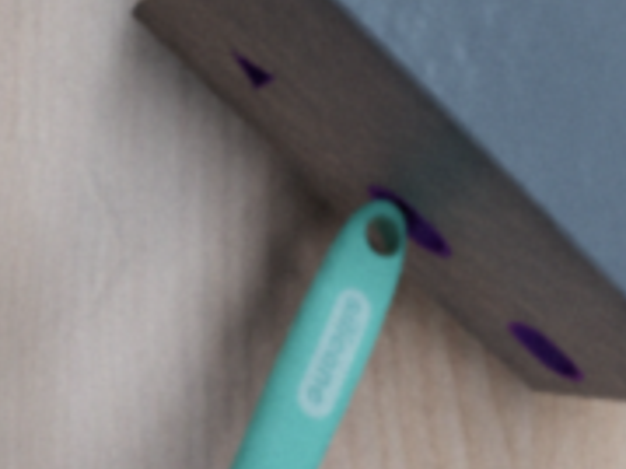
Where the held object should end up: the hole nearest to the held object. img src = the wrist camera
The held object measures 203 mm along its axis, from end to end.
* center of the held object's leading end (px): (390, 205)
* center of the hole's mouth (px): (409, 222)
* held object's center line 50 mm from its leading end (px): (283, 447)
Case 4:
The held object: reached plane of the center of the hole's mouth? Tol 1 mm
yes
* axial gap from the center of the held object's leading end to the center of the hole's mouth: 0.4 mm
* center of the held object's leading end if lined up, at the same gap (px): (408, 223)
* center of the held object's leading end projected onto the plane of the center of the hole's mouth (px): (391, 204)
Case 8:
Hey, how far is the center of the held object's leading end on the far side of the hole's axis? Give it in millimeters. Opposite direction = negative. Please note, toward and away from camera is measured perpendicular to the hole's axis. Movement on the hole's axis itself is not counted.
-1.8
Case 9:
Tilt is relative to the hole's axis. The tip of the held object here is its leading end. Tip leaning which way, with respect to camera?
Away from the camera.
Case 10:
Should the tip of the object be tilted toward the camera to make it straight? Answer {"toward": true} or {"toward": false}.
{"toward": true}
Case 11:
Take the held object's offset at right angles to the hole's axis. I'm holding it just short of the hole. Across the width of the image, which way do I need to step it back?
To the right.
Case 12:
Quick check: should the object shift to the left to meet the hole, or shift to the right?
It should shift to the right.
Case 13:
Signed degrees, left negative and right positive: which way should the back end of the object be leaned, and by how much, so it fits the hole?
-12°
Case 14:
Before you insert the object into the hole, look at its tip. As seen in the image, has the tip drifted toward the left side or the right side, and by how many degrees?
The left side, 12 degrees
